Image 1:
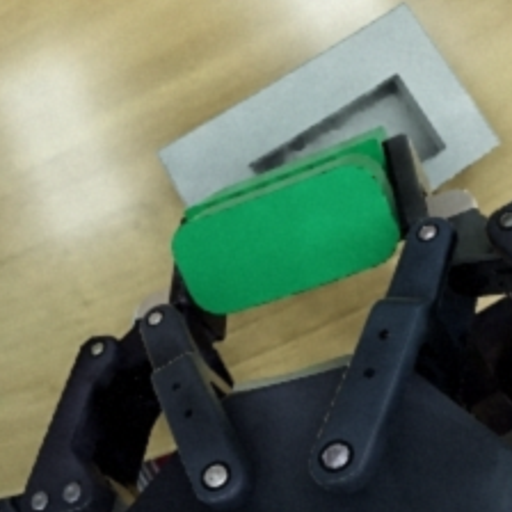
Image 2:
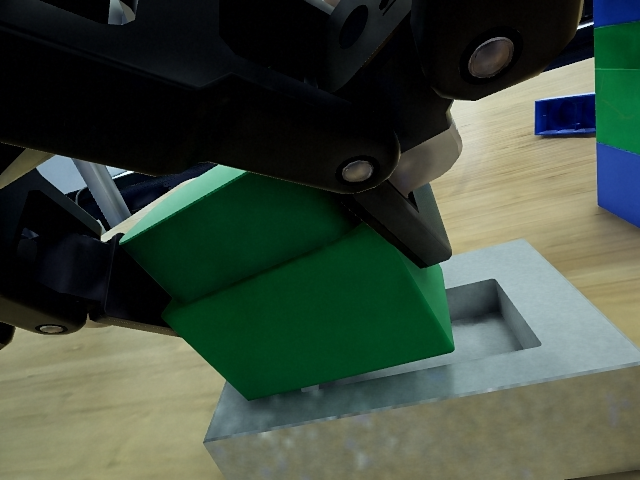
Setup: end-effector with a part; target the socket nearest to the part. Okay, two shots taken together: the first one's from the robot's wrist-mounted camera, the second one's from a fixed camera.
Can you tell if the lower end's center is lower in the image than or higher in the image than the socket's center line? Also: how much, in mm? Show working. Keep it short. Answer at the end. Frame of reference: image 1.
Lower end at (316, 199), socket at (347, 158)
Gap along the axis ≈ 8.6 mm
Pushed straight in, it lands at (316, 198)
Its miss has a component of 40.6 px down in the image
Scale that way ≈ 2.71 px/mm
Offset = 40.6 / 2.71 = 15.0 mm
Answer: lower, 15.0 mm
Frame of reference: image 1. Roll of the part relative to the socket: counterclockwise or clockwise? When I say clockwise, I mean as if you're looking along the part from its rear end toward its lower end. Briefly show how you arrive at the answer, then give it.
Across its lower end, its midline runs from (299, 158) to (333, 238)
Matched to the socket, that would run from (292, 162) to (340, 235)
So it's rolled about 10° clockwise
Answer: clockwise
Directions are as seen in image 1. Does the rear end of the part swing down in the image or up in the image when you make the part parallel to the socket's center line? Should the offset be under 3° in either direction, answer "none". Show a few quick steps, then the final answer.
Lower end at (316, 199)
50 mm back along its center line: (286, 237)
If it were straight, that would be at (315, 201)
The difference has a component of 35.9 px down in the image
At about 3.64 px/mm, that's 35.9 / 3.64 = 9.9 mm
Its rear end leans asin(9.9 / 50) = 11° that way, so its lower end points up in the image
Answer: up
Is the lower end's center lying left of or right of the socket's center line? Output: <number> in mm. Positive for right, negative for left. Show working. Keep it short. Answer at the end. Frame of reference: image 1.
Lower end at (316, 199), socket at (347, 158)
Gap along the axis ≈ 8.6 mm
Pushed straight in, it lands at (316, 198)
Its miss has a component of 31.3 px left
Scale that way ≈ 2.75 px/mm
Offset = 31.3 / 2.75 = 11.4 mm
Answer: -11.4
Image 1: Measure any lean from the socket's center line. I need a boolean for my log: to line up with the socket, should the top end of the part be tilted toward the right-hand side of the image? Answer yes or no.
yes
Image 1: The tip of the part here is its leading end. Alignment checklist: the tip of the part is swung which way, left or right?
right
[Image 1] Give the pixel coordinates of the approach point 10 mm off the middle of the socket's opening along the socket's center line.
(349, 156)
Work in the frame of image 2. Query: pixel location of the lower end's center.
(344, 335)
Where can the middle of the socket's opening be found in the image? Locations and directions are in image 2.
(405, 330)
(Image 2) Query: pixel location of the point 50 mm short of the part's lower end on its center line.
(241, 201)
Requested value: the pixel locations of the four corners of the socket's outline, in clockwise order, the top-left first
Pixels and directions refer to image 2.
(310, 320), (494, 277), (543, 345), (300, 392)
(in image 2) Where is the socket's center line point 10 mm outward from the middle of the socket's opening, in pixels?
(398, 304)
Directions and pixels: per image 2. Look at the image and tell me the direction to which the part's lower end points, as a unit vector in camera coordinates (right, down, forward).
[0.52, 0.75, 0.41]
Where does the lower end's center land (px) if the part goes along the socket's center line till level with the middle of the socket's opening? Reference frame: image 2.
(351, 357)
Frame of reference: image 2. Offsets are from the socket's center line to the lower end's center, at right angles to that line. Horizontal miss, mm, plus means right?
-18.2 mm
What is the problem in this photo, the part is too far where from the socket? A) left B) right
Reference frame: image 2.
A
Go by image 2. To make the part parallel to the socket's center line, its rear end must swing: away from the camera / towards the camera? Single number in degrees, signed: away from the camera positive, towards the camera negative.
3
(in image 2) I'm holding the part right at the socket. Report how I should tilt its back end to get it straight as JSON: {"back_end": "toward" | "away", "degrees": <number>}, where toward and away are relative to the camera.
{"back_end": "away", "degrees": 3}
